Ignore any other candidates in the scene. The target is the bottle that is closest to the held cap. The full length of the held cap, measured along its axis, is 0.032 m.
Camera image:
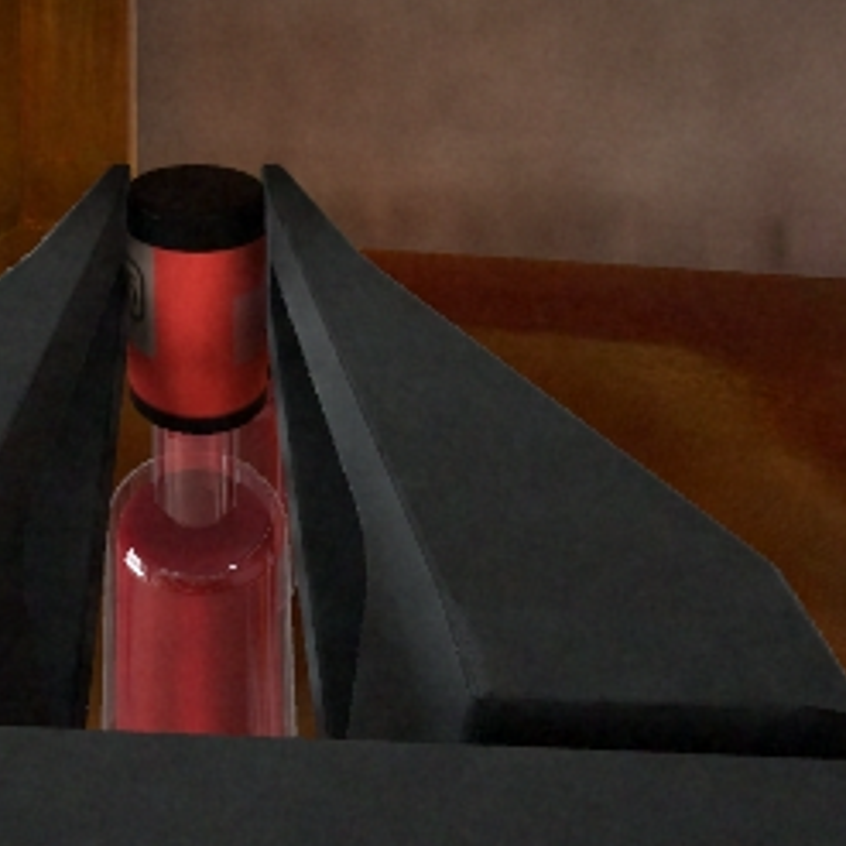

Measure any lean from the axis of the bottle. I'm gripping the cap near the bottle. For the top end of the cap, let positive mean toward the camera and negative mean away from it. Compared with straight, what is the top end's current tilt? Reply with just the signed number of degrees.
6
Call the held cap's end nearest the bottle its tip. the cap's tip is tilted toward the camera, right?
no
